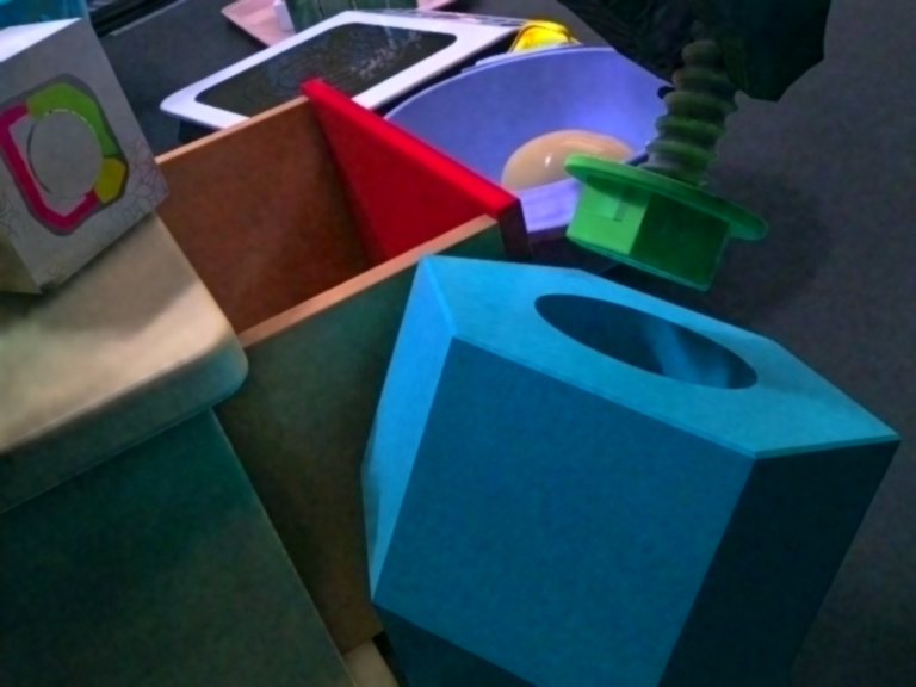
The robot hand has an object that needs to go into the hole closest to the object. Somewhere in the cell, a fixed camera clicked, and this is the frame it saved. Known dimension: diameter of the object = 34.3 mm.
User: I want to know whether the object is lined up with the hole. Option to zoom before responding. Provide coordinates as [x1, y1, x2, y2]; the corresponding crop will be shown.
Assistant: [290, 0, 860, 570]
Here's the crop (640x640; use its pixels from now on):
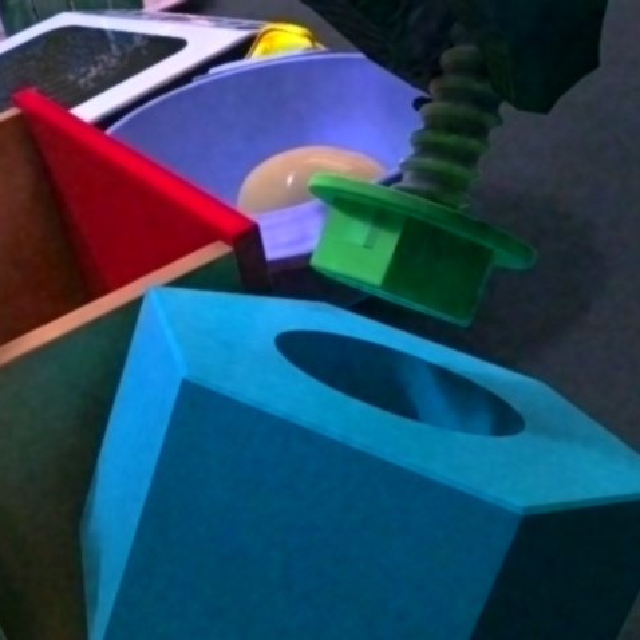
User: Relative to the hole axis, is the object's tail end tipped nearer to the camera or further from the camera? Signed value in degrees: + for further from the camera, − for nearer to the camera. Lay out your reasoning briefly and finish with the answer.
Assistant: If it were straight, the object would be seen about 81° from end-on
It's seen about 92° from end-on
Its tail end leans 92 - 81 = 11° further from the camera, so its leading end points nearer to the camera
Answer: 11
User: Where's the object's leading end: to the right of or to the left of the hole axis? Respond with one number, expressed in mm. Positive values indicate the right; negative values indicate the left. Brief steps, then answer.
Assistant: Leading end at [389, 297], hole at [398, 378]
Gap along the axis ≈ 9.7 mm
Pushed straight in, it lands at [368, 357]
Its miss has a component of 35.6 px to the left
Scale that way ≈ 6.89 px/mm
Offset = 35.6 / 6.89 = 5.2 mm
Answer: -5.2
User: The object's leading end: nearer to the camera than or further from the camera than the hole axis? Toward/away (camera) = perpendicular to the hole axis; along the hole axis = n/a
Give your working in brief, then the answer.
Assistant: Leading end at [389, 297], hole at [398, 378]
Gap along the axis ≈ 9.7 mm
Pushed straight in, it lands at [368, 357]
Its miss has a component of 10.0 px further from the camera
Scale that way ≈ 1.56 px/mm
Offset = 10.0 / 1.56 = 6.4 mm
Answer: further
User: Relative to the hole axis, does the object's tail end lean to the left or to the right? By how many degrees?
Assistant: right, 1°
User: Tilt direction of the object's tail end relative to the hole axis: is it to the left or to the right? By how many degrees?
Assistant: right, 1°
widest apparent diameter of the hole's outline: 265 px
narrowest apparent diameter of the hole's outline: 61 px
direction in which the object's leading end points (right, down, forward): [-0.35, 0.93, 0.11]
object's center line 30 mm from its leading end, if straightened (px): [463, 94]
